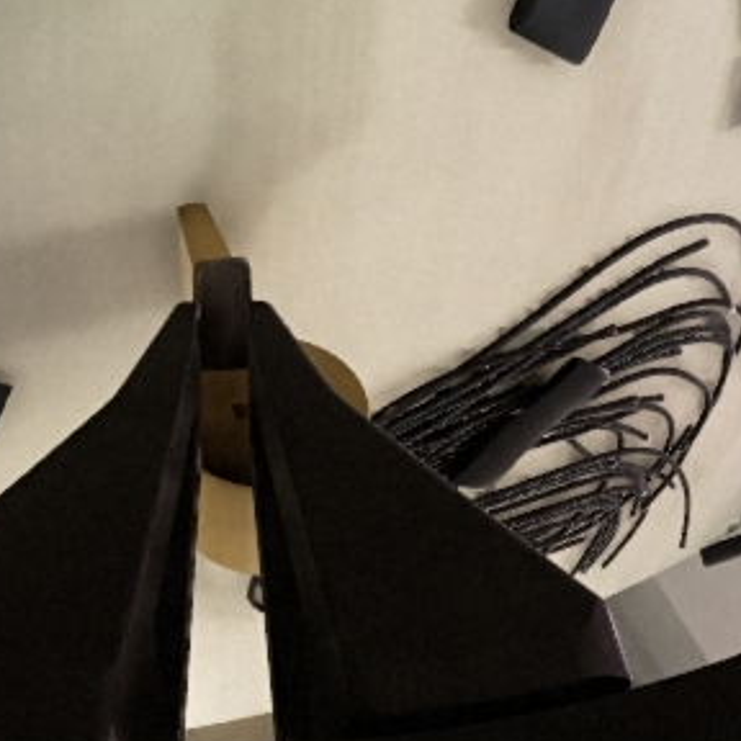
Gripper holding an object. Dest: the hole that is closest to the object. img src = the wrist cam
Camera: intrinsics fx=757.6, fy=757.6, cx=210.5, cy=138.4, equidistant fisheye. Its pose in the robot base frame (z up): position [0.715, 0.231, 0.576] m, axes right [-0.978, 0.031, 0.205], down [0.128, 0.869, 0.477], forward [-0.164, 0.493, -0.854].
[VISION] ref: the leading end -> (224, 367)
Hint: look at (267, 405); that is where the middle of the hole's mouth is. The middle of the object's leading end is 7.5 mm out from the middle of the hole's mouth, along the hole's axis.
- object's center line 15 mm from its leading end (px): (220, 289)
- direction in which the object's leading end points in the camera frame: [0.04, 0.92, 0.38]
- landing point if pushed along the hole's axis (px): (225, 397)
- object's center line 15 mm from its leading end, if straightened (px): (222, 297)
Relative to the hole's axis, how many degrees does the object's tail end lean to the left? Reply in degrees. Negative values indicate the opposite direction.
1
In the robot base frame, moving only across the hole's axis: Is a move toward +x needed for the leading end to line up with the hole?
no
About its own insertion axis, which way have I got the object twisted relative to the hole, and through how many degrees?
Clockwise, through 12 degrees.
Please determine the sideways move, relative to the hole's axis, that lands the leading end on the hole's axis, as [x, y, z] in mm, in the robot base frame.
[-6.4, 0.0, 3.3]
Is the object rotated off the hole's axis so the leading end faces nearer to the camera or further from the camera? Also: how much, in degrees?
nearer, 7°
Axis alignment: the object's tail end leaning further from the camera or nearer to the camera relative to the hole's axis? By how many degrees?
further, 7°
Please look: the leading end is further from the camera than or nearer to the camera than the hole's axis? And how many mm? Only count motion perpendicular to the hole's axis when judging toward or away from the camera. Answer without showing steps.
further, 2 mm
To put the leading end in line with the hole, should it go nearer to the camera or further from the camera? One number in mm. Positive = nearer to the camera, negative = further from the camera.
2
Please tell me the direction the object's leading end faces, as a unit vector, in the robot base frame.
[0.01, 0.99, 0.12]
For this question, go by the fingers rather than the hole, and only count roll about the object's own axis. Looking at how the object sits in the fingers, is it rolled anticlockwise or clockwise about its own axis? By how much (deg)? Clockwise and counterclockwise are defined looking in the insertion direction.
anticlockwise, 1°
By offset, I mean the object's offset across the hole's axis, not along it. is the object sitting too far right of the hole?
no
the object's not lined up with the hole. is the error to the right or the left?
to the left
